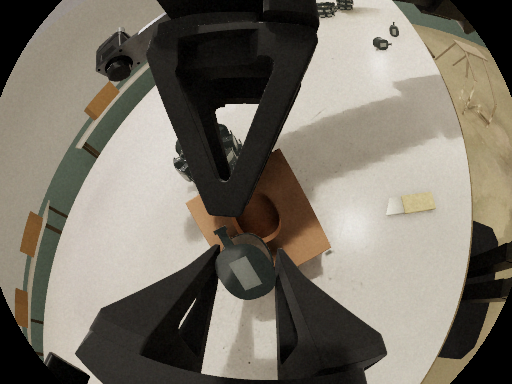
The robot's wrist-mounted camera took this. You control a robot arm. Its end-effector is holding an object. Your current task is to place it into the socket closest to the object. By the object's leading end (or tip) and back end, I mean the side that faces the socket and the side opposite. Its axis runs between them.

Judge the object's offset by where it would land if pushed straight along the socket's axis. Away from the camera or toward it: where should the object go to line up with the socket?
Toward it
